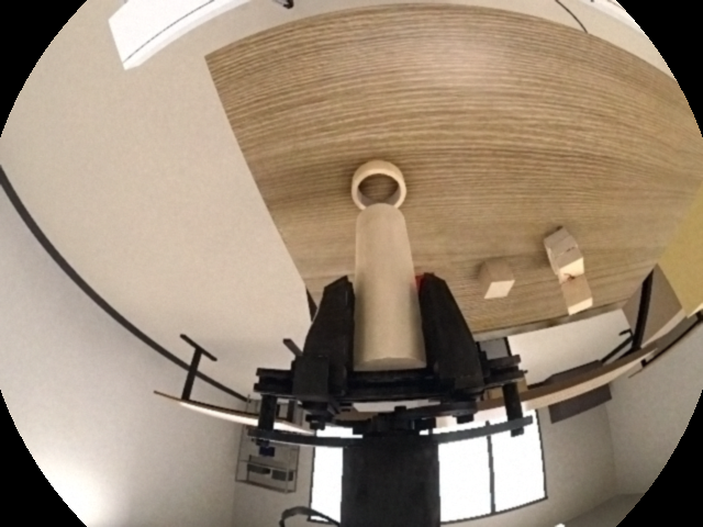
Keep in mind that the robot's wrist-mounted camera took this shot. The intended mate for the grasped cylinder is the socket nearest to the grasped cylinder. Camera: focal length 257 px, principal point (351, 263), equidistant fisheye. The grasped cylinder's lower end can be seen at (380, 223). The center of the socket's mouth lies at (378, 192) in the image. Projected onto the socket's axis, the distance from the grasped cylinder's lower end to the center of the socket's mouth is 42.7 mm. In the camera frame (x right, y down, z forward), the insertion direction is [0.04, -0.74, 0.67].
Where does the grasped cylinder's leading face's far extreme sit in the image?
(381, 240)
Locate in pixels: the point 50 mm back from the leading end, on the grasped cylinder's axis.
(385, 289)
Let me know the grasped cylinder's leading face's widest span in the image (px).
48 px
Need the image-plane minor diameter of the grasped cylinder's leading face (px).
38 px
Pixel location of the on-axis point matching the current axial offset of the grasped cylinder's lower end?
(381, 229)
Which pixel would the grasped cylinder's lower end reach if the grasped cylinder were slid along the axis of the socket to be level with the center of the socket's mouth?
(377, 186)
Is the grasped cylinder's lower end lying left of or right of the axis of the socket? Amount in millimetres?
left, 0.4 mm
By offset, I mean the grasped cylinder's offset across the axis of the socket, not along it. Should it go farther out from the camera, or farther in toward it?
Farther out from the camera, 5.4 mm.
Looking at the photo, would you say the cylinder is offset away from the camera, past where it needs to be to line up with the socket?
No
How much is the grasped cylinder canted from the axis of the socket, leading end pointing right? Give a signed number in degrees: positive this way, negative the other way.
-1
